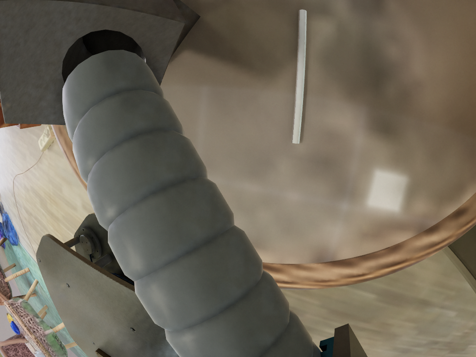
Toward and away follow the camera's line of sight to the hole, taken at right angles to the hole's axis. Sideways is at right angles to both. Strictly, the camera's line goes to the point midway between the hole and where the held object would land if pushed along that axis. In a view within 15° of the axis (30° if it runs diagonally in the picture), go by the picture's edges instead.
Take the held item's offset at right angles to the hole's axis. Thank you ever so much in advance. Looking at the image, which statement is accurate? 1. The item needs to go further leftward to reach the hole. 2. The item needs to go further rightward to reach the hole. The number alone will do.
1

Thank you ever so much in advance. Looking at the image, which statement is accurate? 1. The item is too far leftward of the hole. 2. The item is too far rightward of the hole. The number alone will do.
2

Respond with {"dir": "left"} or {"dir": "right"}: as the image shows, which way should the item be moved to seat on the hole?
{"dir": "left"}

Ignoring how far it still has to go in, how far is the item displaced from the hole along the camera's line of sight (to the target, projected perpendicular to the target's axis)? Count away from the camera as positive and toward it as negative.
-1.4 mm

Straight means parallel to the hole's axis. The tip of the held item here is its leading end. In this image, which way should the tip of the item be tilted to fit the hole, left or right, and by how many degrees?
Right, 20 degrees

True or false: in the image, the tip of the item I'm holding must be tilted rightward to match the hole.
True

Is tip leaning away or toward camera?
toward

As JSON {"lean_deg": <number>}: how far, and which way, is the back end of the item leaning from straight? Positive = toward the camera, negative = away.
{"lean_deg": -10}

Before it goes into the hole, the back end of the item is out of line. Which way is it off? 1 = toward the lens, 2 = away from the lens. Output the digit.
2
